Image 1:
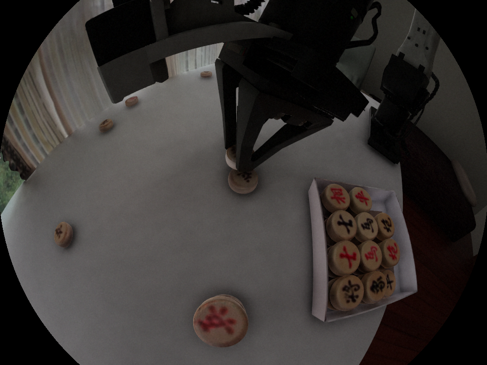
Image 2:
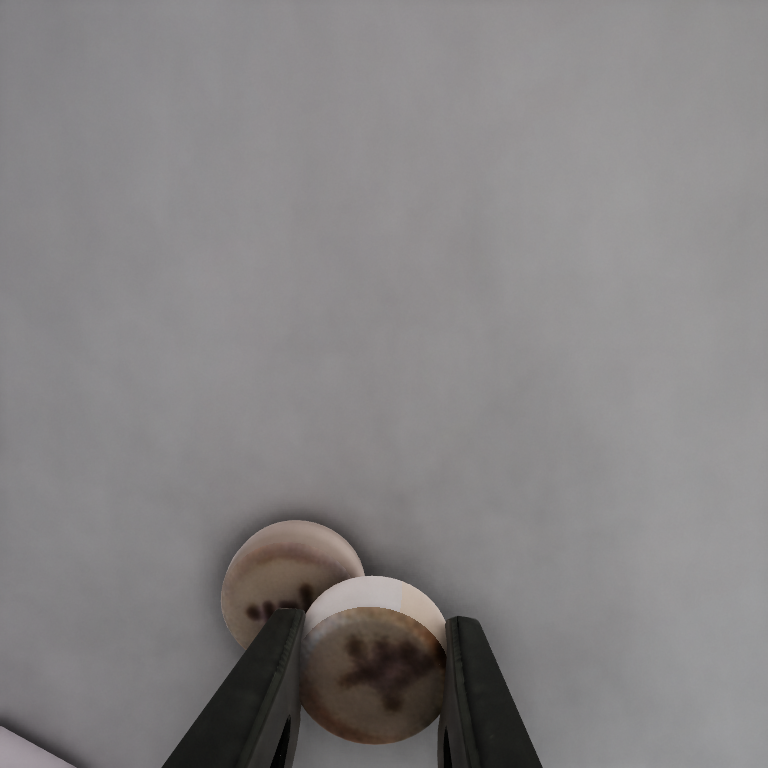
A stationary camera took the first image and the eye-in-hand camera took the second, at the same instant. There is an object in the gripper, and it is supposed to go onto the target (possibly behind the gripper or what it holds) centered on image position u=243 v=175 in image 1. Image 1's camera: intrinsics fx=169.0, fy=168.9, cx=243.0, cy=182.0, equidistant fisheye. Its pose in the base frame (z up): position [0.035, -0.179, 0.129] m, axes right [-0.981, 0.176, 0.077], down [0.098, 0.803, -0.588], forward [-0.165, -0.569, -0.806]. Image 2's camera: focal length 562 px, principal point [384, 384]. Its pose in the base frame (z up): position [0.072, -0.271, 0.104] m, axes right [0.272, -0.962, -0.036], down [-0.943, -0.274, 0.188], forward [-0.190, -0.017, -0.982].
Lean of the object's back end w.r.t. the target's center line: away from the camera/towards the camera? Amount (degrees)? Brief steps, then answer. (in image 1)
If it were straight, the object would be seen about 44° from end-on
It's seen about 44° from end-on
Its back end leans 44 - 44 = 0°
Answer: 0 degrees

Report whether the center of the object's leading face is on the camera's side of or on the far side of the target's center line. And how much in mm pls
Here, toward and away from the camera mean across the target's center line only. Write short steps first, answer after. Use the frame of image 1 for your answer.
Image 1: leading end at [240, 160], target at [243, 175]
Image 2: leading end at [375, 639], target at [289, 608]
Let g be the gap along the axis, d the offset away from image 1's camera, and s the offset to the right in image 1
s ≈ -4.6 mm
In image 1 it looks 13.7 mm out along the axis: 0.62 g + 0.78 d + 0.02 s = 13.7
In image 2 it looks 15.9 mm across the axis (right is positive): 0.98 d - 0.19 s = 15.9
Solving: g = 3.0 mm, d = 15.3 mm
Answer: Far side, 15.3 mm
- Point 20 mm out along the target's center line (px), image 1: [245, 160]
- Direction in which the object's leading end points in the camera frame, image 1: [-0.09, 0.59, 0.81]
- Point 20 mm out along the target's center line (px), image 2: [262, 688]
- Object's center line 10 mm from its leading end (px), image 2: [371, 680]
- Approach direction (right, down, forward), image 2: [0.04, -0.19, 0.98]
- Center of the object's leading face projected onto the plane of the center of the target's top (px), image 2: [375, 629]
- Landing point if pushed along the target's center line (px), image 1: [239, 162]

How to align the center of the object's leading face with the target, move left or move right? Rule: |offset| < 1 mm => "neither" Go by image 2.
Left

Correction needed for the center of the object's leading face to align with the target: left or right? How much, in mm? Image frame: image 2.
Left, 15.9 mm
